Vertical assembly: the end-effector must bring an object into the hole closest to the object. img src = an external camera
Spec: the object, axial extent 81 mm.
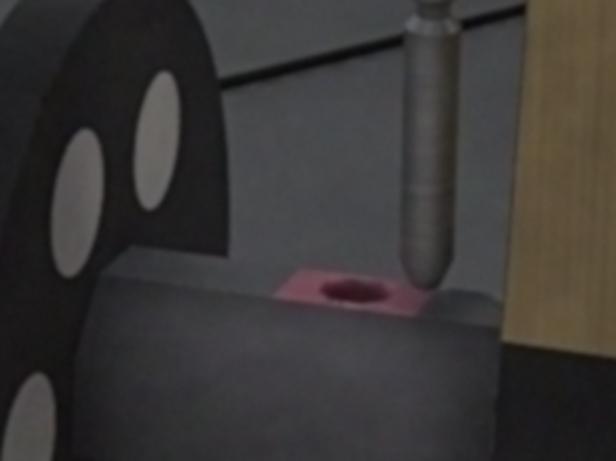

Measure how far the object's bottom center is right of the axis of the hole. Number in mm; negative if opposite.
7.6

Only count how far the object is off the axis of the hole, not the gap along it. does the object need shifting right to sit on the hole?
no

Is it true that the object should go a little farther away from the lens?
Yes

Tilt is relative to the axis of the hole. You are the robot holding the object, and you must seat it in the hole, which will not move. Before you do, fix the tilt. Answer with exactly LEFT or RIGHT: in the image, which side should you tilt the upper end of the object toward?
RIGHT

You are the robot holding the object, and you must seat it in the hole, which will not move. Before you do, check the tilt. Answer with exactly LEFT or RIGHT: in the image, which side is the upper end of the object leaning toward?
LEFT

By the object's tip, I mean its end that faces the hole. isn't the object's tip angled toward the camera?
no

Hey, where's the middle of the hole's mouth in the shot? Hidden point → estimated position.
(356, 291)

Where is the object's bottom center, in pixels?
(425, 286)

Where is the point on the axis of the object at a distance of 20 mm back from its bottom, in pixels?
(430, 117)

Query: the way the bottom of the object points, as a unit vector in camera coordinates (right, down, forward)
[-0.03, 0.91, 0.41]

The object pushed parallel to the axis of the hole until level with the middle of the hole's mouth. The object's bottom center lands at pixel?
(424, 306)

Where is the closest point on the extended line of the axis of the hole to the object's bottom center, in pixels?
(357, 271)
